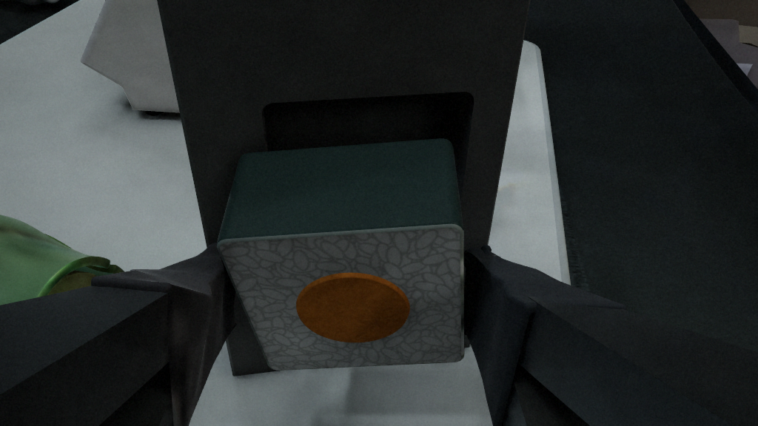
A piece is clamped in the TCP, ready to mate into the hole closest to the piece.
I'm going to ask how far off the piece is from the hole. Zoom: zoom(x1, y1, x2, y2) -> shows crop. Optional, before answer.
zoom(190, 20, 570, 400)
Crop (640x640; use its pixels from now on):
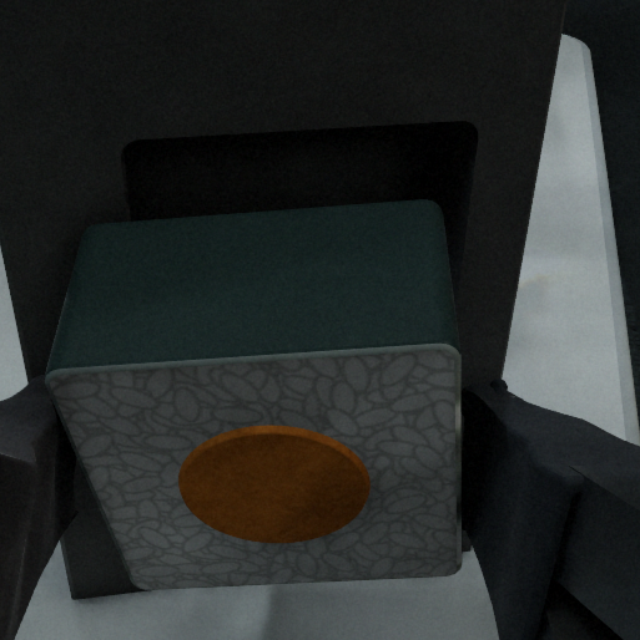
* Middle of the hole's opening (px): (302, 279)
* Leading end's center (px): (281, 330)
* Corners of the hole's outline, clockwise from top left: (118, 141), (480, 119), (445, 387), (148, 417)
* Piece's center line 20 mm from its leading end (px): (275, 473)
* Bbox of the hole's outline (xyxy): [118, 119, 480, 417]
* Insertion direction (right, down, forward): [-0.17, -0.61, 0.78]
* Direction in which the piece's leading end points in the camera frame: [0.01, -0.71, 0.71]
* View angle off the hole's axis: 36.3°
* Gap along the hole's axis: 5.7 mm
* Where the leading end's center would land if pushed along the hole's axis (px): (274, 301)
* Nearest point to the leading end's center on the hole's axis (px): (310, 308)
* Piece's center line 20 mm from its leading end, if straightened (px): (310, 455)
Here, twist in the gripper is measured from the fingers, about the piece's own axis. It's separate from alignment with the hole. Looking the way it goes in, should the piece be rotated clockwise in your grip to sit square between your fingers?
Yes
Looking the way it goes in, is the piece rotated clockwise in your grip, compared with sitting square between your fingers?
No
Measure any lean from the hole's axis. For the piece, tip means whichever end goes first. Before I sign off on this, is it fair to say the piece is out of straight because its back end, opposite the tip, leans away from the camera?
Yes
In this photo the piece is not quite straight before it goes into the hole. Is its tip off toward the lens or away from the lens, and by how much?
Toward the lens, 5.1°
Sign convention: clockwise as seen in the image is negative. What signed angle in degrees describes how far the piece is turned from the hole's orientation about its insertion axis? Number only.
7.7
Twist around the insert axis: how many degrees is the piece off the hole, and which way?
7.7°, counterclockwise
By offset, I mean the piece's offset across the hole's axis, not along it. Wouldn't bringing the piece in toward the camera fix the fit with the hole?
Yes
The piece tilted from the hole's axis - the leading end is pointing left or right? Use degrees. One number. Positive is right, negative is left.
11.1
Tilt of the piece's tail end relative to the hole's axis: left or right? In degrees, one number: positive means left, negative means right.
11.1
